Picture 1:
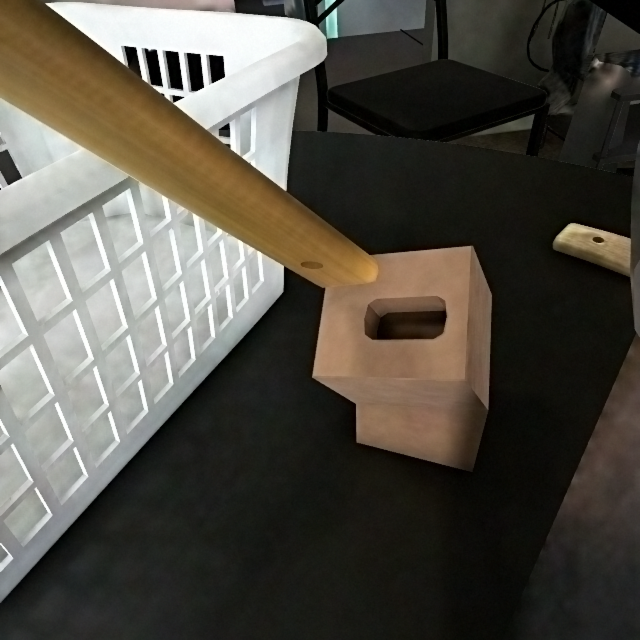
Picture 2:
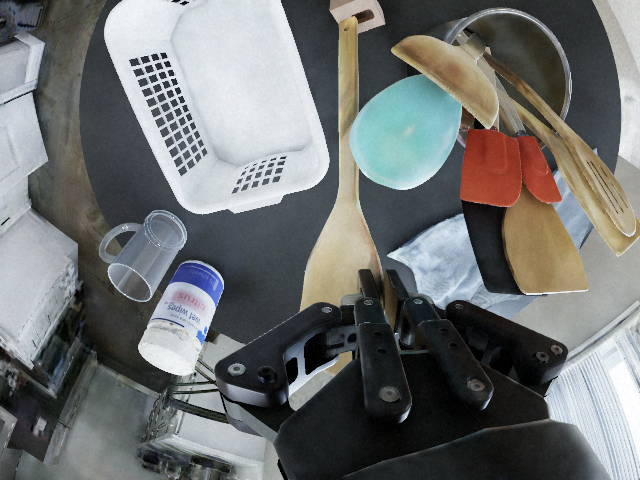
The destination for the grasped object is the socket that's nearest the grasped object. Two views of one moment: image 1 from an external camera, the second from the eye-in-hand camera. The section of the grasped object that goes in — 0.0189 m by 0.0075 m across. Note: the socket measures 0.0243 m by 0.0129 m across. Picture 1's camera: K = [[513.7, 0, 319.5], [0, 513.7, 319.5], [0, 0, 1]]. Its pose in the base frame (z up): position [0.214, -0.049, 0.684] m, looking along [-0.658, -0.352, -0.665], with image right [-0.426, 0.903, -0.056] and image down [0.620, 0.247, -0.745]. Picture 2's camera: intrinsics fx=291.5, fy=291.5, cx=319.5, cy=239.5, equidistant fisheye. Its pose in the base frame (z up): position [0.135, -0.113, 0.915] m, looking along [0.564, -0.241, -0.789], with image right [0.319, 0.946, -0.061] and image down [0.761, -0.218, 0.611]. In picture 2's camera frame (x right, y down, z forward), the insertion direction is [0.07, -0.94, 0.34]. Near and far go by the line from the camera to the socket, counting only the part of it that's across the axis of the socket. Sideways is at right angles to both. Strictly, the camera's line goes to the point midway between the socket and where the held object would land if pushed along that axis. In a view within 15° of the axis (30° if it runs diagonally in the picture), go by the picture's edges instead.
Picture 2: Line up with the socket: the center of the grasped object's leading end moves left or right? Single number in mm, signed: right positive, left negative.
15
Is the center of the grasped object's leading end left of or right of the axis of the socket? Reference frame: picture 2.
Left
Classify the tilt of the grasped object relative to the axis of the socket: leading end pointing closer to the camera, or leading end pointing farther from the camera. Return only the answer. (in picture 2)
Closer
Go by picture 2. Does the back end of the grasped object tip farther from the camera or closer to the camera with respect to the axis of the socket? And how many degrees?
Farther, 8°
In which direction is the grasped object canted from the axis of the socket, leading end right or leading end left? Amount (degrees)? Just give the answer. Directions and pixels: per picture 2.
0°
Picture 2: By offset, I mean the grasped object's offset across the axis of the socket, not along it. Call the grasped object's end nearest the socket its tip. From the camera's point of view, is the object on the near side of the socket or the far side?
The near side.
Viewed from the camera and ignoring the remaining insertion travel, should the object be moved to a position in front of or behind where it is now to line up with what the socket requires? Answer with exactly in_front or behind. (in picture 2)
behind
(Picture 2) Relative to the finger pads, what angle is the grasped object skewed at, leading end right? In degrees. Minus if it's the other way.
2
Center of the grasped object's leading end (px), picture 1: (349, 275)
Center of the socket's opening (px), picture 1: (403, 318)
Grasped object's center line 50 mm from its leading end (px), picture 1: (236, 198)
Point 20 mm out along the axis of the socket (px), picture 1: (380, 289)
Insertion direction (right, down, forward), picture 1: [0.43, 0.36, 0.83]
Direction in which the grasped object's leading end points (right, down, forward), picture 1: [0.50, 0.24, 0.83]
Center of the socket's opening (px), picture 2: (362, 16)
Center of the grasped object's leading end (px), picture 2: (348, 20)
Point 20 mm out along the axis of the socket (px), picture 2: (363, 25)
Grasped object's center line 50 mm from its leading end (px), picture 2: (348, 50)
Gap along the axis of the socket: 13 mm
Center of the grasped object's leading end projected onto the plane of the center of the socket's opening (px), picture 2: (348, 15)
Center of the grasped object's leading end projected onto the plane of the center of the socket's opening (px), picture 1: (366, 294)
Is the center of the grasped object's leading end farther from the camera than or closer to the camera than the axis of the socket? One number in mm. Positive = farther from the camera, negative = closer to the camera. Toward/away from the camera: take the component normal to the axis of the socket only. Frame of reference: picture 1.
14
